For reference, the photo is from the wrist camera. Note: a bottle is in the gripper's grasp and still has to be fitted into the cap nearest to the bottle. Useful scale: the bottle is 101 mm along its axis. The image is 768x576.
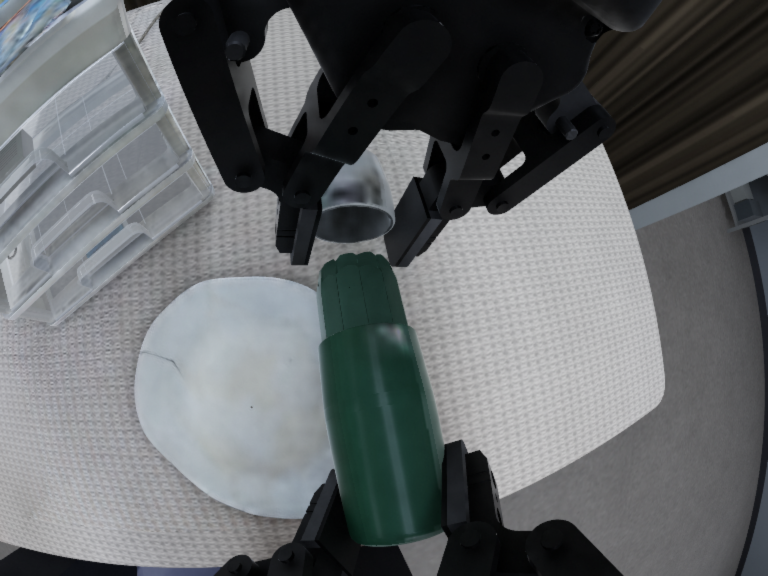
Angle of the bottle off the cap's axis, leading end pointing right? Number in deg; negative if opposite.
-5
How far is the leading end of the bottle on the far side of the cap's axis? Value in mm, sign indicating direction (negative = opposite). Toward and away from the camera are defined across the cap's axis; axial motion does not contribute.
0
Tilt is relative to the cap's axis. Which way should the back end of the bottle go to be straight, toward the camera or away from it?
Away from the camera, by 13°.
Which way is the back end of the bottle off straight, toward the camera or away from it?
Toward the camera, by 13°.
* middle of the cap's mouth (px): (350, 225)
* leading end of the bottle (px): (354, 271)
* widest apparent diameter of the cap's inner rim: 80 px
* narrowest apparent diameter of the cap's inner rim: 35 px
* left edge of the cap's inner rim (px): (310, 229)
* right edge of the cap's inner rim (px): (390, 223)
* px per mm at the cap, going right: 2.3
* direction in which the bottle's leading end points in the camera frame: [-0.19, -0.86, 0.47]
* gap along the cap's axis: 21 mm
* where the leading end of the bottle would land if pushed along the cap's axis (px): (351, 226)
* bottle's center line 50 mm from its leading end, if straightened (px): (364, 395)
